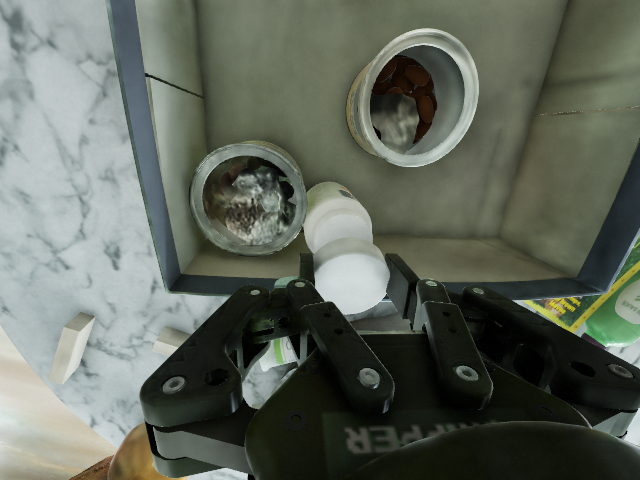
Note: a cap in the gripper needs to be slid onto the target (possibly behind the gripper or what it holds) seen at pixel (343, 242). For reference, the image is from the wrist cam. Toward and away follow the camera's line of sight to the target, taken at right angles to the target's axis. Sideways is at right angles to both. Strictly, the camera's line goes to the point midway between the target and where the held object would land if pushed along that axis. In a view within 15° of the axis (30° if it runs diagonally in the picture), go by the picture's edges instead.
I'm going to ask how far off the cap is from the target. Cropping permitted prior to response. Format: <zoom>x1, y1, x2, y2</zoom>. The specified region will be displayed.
<zoom>300, 190, 440, 330</zoom>
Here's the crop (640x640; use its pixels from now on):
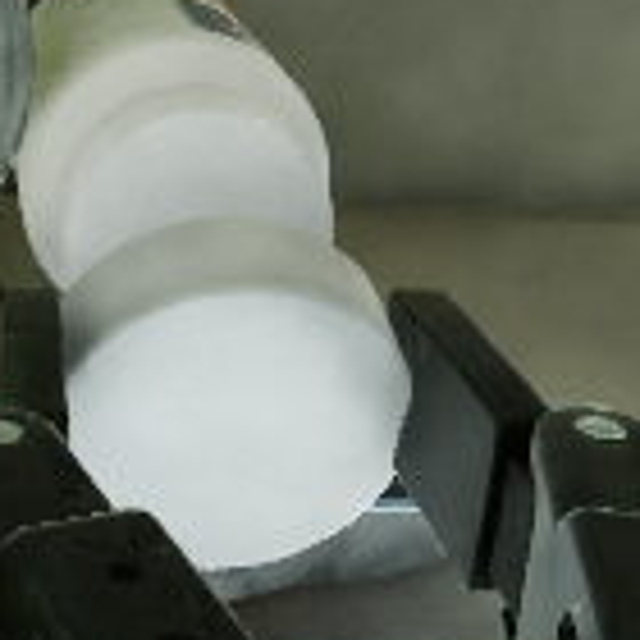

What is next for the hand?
Swing the cap's tail end 6° to the right and 10° toward the viewer, pivoting on its leading end. Move the cap 5.2 mm to the right and 6.1 mm toward the viewer. Then slide it straight on.

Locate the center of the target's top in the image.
(199,240)

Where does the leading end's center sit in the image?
(212,362)

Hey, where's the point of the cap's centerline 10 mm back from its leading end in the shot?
(223,411)

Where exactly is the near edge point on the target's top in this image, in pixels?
(149,120)

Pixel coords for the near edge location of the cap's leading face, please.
(149,228)

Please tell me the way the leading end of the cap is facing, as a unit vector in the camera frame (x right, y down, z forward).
[-0.06, -0.54, 0.84]

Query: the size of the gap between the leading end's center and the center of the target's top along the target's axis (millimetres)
24.5 mm

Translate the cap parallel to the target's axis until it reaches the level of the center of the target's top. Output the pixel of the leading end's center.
(182,288)
